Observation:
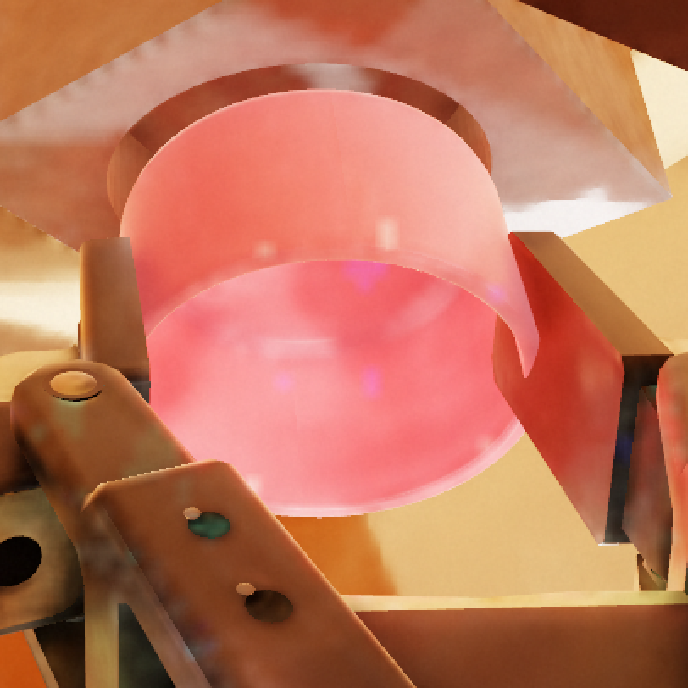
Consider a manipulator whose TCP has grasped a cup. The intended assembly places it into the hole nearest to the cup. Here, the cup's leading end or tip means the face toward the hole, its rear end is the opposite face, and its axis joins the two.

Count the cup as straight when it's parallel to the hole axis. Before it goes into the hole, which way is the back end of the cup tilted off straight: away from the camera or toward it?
The back end is tilted 12° toward the camera.
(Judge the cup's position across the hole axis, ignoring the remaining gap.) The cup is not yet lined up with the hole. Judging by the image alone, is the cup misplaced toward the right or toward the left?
Toward the right
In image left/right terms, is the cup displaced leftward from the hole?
No
